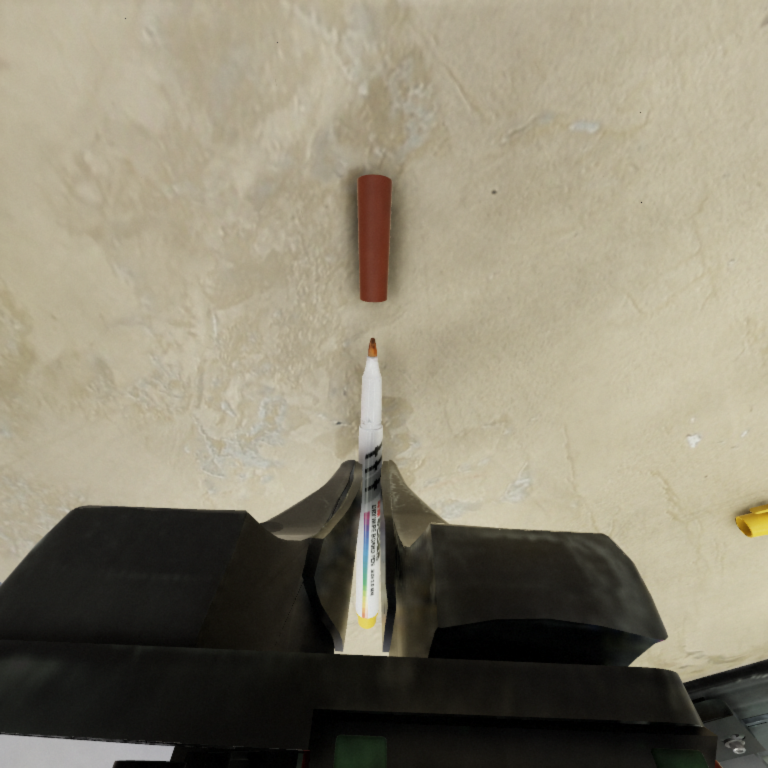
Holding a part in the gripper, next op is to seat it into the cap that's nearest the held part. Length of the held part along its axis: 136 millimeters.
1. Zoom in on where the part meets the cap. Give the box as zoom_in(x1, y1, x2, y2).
zoom_in(310, 270, 440, 400)
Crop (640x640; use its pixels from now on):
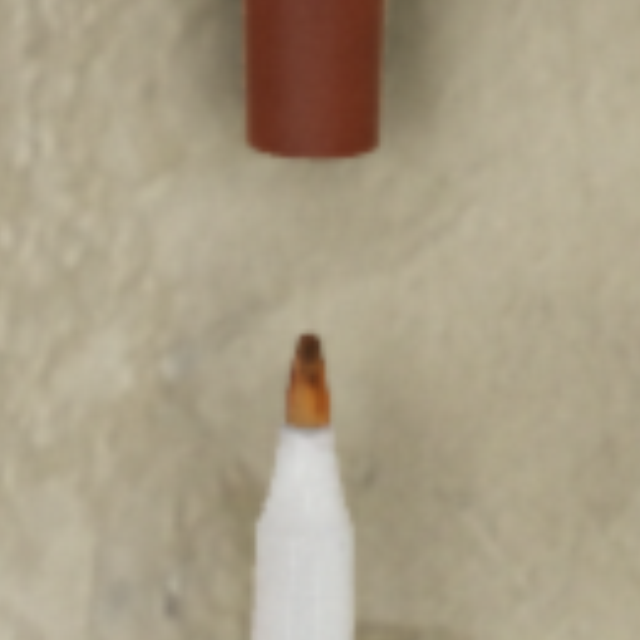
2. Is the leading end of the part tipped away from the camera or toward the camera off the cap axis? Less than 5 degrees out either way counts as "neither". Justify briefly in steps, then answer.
Leading end at (309, 333)
20 mm back along its center line: (304, 578)
If it were straight, that would be at (306, 557)
The difference has a component of 26.8 px toward the camera
At about 5.57 px/mm, that's 26.8 / 5.57 = 4.8 mm
Its tail end leans asin(4.8 / 20) = 14° that way, so its leading end points away from the camera
Final answer: Away
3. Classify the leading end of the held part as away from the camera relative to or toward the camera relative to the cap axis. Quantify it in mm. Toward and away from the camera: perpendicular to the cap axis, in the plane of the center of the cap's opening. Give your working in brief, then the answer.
Leading end at (309, 333), cap at (312, 143)
Gap along the axis ≈ 12.9 mm
Pushed straight in, it lands at (310, 170)
Its miss has a component of 26.9 px toward the camera
Scale that way ≈ 3.16 px/mm
Offset = 26.9 / 3.16 = 8.5 mm
Final answer: Toward, 8.5 mm
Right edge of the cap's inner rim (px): (371, 144)
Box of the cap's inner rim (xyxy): [254, 129, 370, 157]
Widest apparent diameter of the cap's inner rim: 116 px
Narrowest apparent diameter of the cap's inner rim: 28 px
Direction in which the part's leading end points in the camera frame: [0.03, -0.97, -0.23]
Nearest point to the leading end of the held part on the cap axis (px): (310, 298)
